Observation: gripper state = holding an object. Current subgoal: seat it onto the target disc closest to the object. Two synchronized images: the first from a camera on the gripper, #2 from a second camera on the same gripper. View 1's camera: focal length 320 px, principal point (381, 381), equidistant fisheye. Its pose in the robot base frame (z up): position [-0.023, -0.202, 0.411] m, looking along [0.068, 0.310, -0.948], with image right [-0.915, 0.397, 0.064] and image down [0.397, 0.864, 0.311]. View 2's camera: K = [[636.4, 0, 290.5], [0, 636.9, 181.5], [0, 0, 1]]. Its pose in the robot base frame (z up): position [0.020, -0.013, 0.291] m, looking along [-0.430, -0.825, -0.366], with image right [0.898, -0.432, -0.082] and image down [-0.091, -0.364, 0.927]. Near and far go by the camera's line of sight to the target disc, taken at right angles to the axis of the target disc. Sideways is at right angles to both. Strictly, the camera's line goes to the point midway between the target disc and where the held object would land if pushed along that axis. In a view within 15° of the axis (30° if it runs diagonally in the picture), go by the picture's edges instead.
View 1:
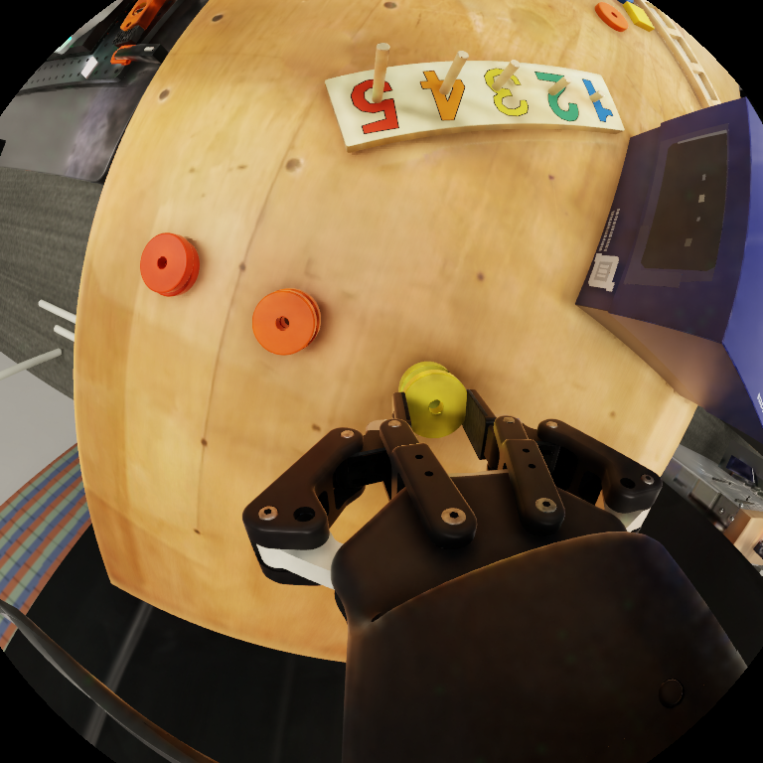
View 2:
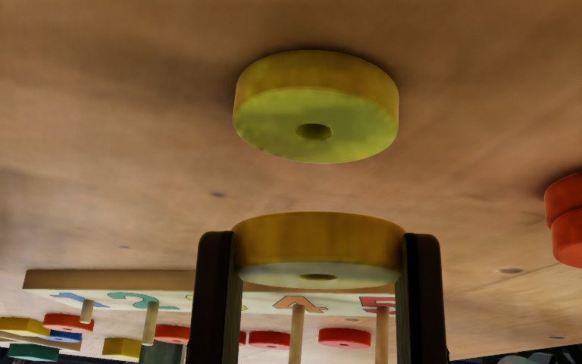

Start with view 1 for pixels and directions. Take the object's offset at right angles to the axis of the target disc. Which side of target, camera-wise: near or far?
Near.
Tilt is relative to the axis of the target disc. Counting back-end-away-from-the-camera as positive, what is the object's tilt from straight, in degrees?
-5 degrees
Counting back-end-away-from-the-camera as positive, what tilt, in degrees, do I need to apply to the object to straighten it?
5 degrees
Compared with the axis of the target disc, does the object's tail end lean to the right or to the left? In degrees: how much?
0 degrees
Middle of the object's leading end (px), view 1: (433, 401)
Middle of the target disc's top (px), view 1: (429, 392)
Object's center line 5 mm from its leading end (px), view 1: (434, 404)
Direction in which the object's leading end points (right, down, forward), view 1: [-0.01, -0.24, 0.97]
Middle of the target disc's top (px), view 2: (314, 132)
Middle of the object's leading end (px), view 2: (318, 232)
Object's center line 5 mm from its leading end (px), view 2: (317, 256)
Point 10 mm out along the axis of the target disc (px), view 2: (310, 174)
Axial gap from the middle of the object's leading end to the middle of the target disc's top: 21.7 mm
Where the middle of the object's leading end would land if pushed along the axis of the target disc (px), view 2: (324, 138)
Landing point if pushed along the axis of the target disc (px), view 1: (425, 388)
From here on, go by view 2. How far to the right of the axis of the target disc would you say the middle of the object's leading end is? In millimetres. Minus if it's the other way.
2.4
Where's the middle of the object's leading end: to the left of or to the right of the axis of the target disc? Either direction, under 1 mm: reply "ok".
Right
